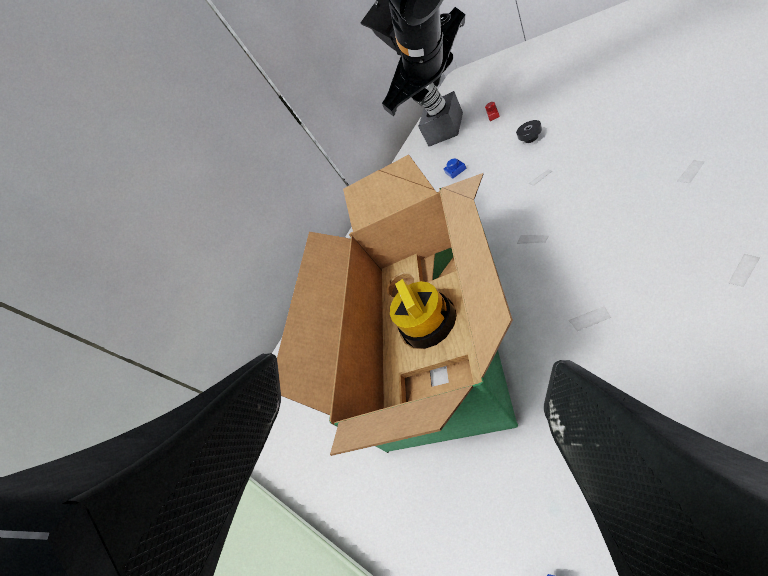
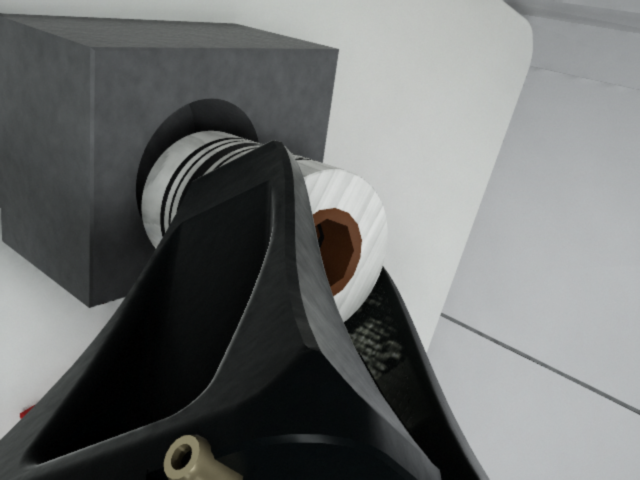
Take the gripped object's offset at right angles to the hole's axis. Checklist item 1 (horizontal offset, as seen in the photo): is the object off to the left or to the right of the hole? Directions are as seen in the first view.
Right

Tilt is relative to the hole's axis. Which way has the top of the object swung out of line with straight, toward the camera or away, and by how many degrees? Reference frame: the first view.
Toward the camera, 8°

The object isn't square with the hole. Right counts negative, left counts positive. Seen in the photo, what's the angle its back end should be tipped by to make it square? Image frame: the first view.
-9°

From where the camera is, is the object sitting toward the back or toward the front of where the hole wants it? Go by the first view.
front

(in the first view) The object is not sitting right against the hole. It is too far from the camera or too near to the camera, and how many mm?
Too near to the camera, by 4 mm.
